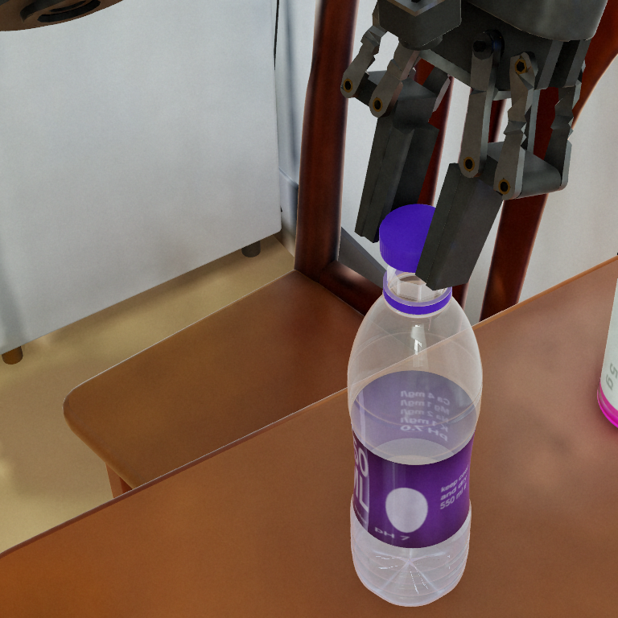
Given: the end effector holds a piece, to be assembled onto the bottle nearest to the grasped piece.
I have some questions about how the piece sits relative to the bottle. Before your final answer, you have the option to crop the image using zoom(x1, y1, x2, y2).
zoom(350, 200, 490, 340)
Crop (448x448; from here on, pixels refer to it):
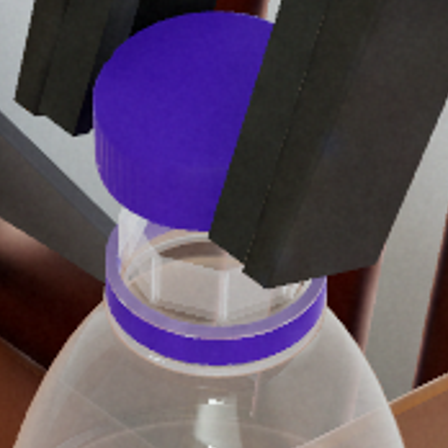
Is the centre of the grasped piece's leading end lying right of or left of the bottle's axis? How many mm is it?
0.9 mm left
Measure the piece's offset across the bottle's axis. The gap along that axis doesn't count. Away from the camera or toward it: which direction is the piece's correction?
Toward the camera.
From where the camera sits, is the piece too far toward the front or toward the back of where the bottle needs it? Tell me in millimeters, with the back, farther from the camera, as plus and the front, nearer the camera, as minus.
+3.2 mm
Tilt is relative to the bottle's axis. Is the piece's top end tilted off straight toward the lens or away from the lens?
Toward the lens, 3 degrees.
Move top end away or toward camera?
away
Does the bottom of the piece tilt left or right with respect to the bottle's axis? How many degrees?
5 degrees right
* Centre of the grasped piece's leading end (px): [213, 148]
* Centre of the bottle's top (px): [217, 211]
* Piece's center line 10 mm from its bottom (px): [208, 96]
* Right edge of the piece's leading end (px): [332, 144]
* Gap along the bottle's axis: 8.8 mm
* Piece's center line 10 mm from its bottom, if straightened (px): [215, 93]
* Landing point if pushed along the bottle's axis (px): [212, 196]
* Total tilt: 6 degrees
